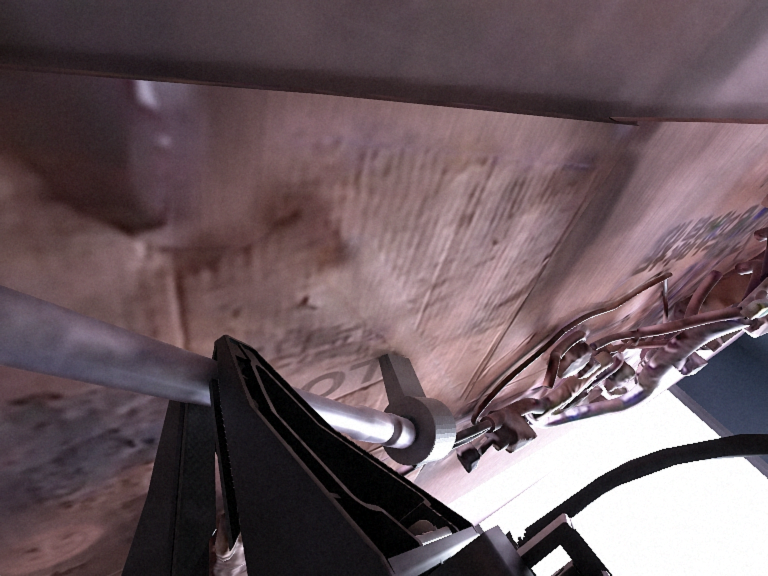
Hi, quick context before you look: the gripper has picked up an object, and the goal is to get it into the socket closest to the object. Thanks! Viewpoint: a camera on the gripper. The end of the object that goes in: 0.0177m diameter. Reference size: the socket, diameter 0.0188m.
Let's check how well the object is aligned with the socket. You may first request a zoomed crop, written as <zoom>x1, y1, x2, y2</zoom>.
<zoom>310, 370, 440, 500</zoom>
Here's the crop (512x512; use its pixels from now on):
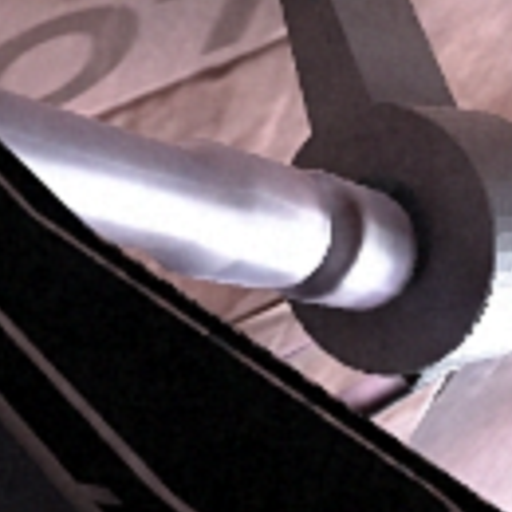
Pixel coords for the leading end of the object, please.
[363, 249]
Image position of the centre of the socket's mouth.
[379, 236]
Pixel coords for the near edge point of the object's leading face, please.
[418, 246]
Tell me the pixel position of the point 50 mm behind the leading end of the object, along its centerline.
[248, 217]
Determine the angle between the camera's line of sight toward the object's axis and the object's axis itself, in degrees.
18 degrees
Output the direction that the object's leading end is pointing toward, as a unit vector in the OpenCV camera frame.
[0.34, 0.39, 0.86]
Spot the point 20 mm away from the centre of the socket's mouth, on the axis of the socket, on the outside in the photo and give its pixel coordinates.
[311, 240]
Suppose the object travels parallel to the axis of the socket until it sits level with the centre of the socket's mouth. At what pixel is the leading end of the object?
[374, 248]
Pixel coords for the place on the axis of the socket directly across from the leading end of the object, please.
[368, 237]
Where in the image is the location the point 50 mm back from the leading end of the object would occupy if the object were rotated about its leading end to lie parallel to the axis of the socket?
[171, 263]
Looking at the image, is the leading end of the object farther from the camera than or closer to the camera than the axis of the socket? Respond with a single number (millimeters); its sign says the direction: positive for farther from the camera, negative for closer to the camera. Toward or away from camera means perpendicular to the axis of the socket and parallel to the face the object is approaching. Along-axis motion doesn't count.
1.0
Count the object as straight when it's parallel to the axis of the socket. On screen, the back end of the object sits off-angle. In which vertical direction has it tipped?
Up
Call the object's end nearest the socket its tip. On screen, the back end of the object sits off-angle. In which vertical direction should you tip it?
Down
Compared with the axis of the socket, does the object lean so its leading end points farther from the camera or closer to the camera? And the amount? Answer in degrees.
Farther, 13 degrees
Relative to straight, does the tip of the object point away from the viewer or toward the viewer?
away
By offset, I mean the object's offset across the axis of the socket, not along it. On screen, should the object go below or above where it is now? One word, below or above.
above
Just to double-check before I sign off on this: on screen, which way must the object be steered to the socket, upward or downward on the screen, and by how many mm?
Upward, 1.7 mm
